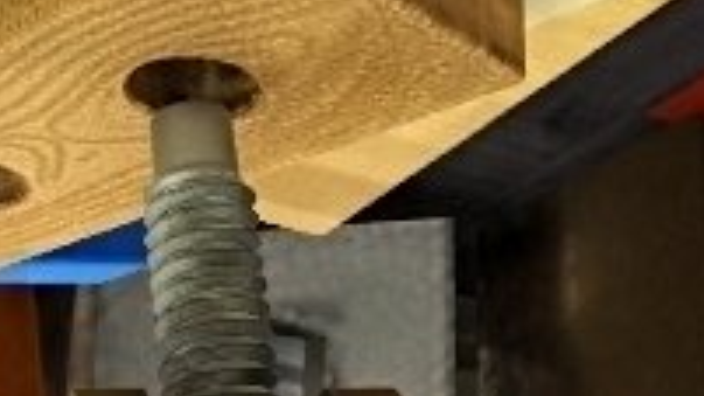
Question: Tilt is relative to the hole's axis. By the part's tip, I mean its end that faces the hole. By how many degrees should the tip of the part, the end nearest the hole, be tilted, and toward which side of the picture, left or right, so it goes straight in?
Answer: 8° to the right
